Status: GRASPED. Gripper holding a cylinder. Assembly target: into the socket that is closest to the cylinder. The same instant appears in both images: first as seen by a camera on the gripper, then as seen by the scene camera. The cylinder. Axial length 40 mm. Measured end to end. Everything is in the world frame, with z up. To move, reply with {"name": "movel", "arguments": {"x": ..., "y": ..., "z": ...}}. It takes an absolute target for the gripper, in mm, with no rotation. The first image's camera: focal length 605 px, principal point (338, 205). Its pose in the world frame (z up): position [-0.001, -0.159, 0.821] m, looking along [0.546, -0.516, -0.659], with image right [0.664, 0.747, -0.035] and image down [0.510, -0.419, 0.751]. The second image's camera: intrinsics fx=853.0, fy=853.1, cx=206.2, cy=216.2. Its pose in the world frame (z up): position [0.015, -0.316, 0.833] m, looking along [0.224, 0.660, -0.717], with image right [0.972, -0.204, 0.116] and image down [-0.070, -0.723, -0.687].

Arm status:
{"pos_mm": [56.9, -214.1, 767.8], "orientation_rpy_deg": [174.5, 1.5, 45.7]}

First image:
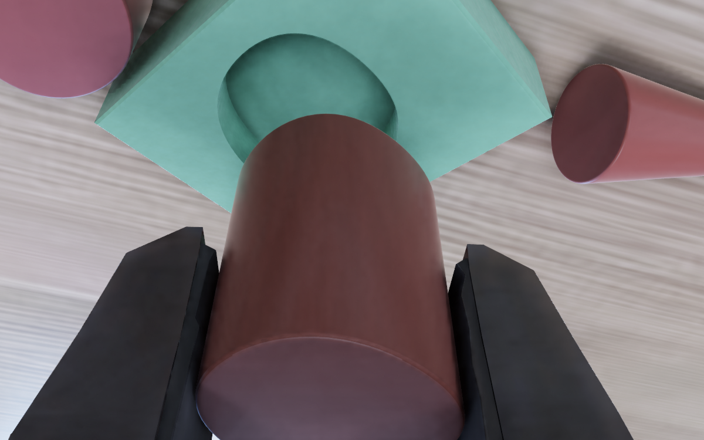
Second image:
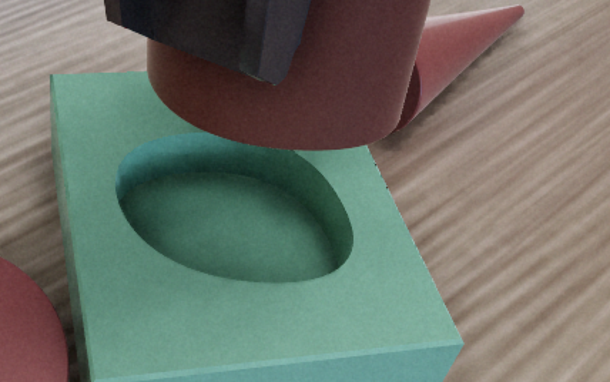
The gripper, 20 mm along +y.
{"name": "movel", "arguments": {"x": 56.9, "y": -194.1, "z": 767.8}}
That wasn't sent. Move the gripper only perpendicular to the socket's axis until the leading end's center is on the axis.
{"name": "movel", "arguments": {"x": 52.7, "y": -218.9, "z": 767.8}}
